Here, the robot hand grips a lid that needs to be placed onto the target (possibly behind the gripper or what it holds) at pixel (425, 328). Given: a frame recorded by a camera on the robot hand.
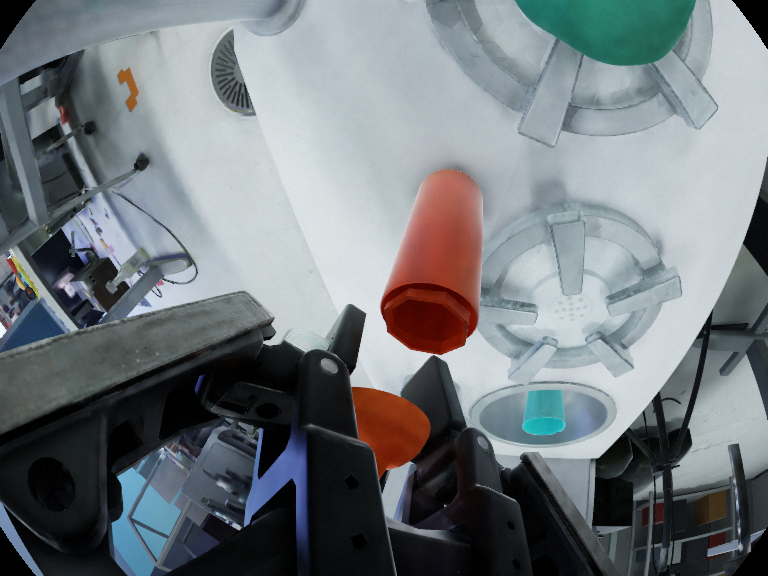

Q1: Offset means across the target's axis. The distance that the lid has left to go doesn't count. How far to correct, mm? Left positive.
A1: -6.6 mm
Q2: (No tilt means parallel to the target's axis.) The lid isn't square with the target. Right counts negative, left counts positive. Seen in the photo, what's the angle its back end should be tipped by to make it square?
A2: 6°
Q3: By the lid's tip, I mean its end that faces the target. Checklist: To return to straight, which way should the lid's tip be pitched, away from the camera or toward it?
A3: The tip should be pitched 12° toward the camera.
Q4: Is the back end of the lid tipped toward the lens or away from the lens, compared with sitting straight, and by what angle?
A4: Toward the lens, 12°
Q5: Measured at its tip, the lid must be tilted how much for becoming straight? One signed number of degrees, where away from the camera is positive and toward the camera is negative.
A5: -12°
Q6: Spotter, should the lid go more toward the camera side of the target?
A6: Yes
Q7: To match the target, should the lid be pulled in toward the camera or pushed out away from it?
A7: Pulled in
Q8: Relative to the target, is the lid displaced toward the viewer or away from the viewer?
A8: Away from the viewer
